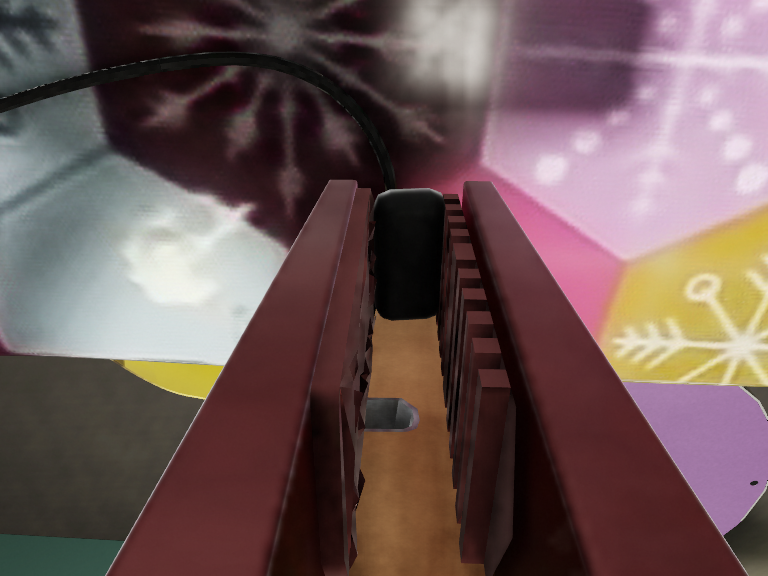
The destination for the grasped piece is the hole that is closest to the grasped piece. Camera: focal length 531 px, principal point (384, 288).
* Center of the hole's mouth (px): (382, 414)
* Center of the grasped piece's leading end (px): (407, 314)
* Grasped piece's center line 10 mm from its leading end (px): (409, 256)
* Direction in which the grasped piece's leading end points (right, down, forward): [0.00, 0.85, 0.52]
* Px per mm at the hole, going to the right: 5.8
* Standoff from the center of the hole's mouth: 20.9 mm
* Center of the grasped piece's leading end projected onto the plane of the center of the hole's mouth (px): (392, 414)
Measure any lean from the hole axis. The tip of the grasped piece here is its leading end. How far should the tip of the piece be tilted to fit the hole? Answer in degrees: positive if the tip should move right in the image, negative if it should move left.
-5.9°
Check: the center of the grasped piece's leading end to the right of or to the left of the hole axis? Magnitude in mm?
1.7 mm right
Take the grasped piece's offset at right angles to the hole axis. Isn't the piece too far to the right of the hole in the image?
Yes
